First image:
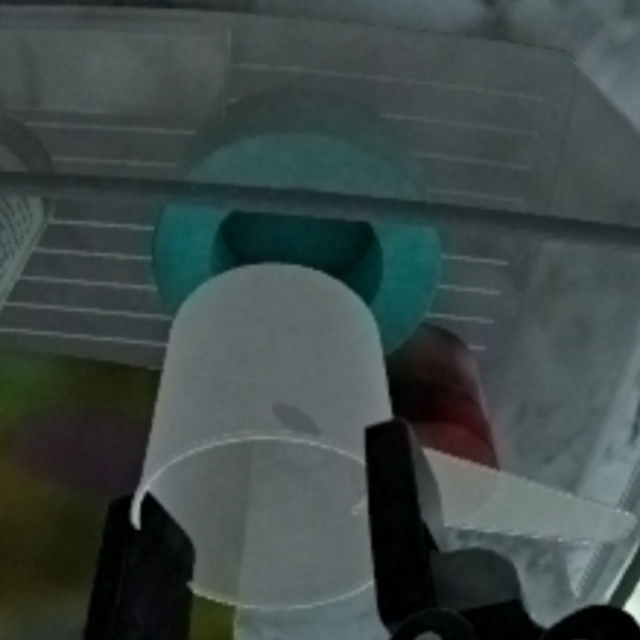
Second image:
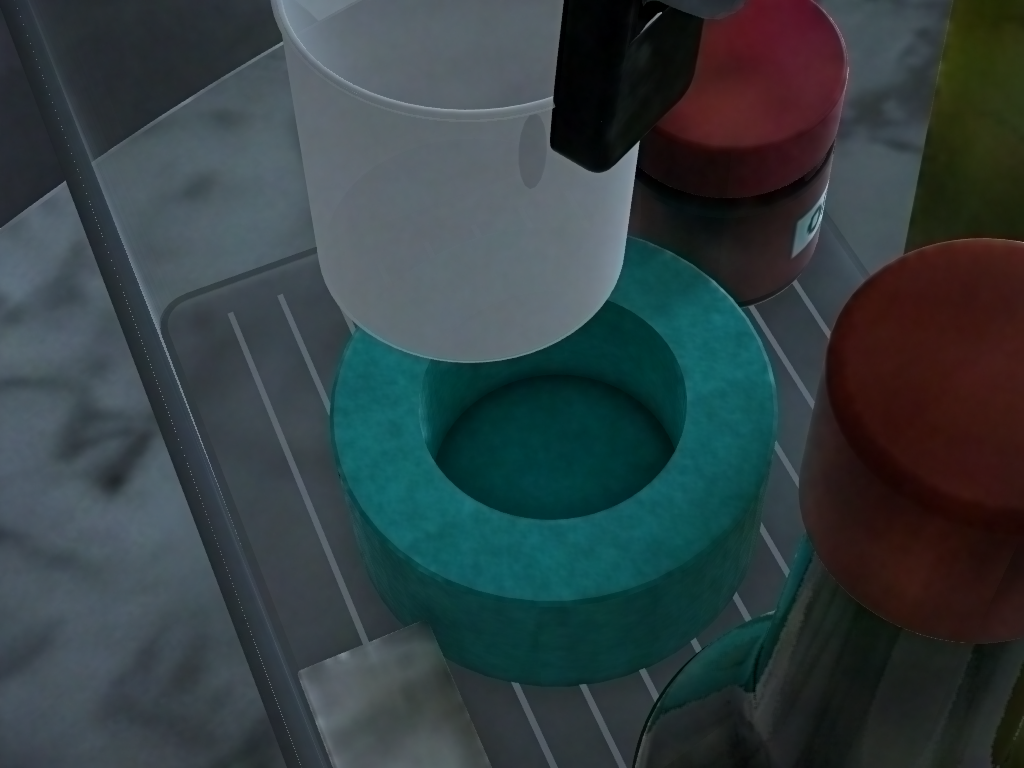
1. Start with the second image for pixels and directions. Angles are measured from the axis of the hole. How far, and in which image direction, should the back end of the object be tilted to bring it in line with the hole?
3° to the left
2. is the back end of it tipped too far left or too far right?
right
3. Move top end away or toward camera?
toward
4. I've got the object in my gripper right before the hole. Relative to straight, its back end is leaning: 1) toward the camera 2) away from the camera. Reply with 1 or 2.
2
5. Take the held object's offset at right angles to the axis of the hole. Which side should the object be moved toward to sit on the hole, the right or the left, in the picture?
right
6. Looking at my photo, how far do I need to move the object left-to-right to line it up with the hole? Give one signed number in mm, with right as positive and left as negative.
+11 mm
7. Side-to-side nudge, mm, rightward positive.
11 mm
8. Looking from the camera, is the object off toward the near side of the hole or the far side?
Near side
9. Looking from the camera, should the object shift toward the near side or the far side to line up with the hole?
Far side
